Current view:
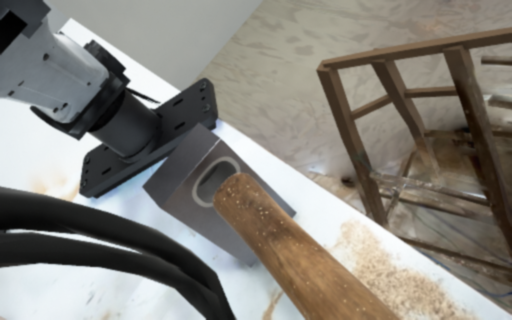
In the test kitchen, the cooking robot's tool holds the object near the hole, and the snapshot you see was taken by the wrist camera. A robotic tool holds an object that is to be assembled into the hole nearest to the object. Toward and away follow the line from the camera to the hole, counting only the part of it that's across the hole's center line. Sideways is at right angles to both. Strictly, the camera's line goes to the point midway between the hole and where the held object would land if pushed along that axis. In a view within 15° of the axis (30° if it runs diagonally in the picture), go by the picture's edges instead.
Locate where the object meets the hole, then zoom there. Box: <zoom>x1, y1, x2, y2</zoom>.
<zoom>140, 70, 390, 320</zoom>
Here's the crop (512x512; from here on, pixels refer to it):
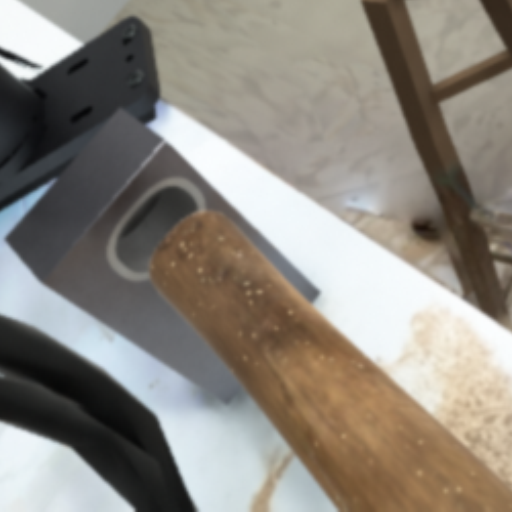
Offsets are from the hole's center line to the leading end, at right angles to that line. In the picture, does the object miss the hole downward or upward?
It misses upward in the picture.
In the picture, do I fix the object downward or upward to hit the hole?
Fix it downward in the picture.
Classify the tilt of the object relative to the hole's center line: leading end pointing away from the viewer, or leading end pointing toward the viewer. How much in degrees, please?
Away, 8°
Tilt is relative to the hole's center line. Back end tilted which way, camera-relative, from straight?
Toward the camera.
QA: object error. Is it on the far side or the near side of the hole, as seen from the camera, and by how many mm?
Near side, 1.6 mm
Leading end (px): (186, 247)
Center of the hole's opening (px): (157, 229)
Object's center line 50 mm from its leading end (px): (261, 328)
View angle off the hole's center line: 42°
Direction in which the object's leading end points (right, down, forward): [-0.45, -0.38, 0.81]
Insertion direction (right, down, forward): [-0.57, -0.40, 0.72]
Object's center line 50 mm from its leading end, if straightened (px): (283, 330)
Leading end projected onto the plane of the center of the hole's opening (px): (158, 223)
